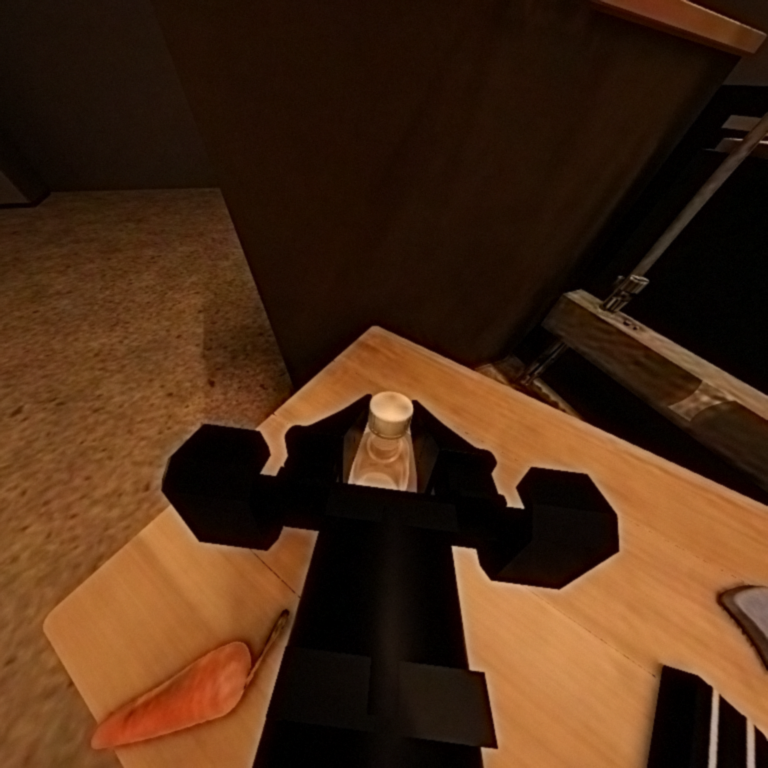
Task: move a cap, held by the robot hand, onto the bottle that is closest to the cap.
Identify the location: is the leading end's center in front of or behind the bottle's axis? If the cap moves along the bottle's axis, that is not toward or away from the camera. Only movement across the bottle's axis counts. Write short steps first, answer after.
Leading end at (388,423), bottle at (386,435)
Gap along the axis ≈ 11.5 mm
Pushed straight on, it lands at (387,430)
Its miss has a component of 5.2 px away from the viewer
Scale that way ≈ 1.14 px/mm
Offset = 5.2 / 1.14 = 4.6 mm
=> Behind
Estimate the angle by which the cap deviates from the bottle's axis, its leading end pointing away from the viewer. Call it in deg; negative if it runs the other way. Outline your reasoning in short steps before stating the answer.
If it were straight, the cap would be seen about 30° from end-on
It's seen about 44° from end-on
Its rear end leans 44 - 30 = 14° away from the viewer, so its leading end points toward the viewer
=> -14
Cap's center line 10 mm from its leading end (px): (390,414)
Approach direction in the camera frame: [-0.07, 0.62, 0.78]
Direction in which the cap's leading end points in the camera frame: [-0.10, 0.79, 0.60]
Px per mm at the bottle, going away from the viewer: 1.2
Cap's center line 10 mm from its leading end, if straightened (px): (389,416)
